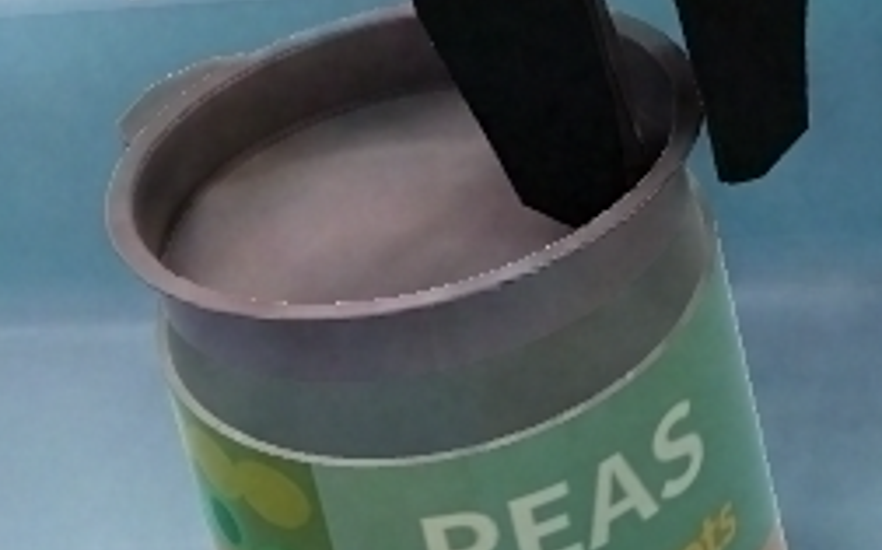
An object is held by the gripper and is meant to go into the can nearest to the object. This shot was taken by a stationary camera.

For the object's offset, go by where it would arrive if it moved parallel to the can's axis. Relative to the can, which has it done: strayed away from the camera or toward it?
toward

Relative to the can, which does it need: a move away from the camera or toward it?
away

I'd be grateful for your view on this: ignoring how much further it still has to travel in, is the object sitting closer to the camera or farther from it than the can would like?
closer

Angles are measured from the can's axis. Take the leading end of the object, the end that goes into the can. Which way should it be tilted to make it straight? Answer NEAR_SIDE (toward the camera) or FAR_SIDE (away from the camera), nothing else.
FAR_SIDE
